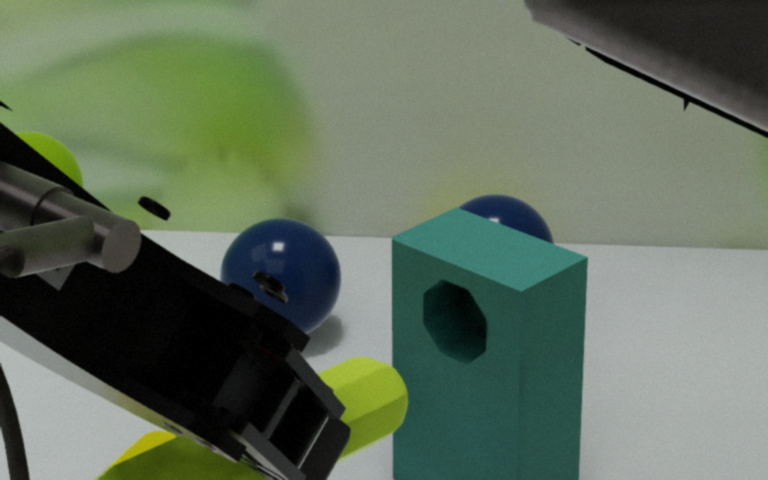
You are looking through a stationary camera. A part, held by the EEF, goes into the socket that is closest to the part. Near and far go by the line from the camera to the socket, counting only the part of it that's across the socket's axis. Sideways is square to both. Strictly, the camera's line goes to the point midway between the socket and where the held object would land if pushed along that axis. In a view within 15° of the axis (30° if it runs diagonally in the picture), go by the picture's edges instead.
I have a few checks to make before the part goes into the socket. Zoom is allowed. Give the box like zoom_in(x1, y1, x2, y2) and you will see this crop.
zoom_in(200, 40, 640, 480)
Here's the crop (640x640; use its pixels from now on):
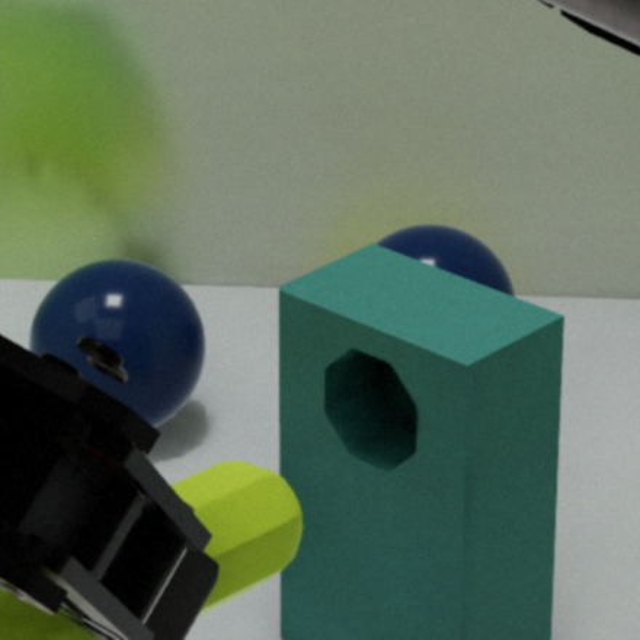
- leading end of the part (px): [270, 510]
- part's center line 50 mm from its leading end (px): [37, 621]
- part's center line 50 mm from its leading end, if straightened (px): [28, 638]
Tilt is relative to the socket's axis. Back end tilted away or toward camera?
toward
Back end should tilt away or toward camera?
away
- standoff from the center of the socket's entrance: 28.1 mm
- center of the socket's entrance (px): [370, 410]
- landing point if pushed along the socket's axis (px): [391, 445]
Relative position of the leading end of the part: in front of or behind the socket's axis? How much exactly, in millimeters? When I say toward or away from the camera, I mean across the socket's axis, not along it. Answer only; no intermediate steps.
in front, 0.5 mm
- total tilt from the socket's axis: 5 deg
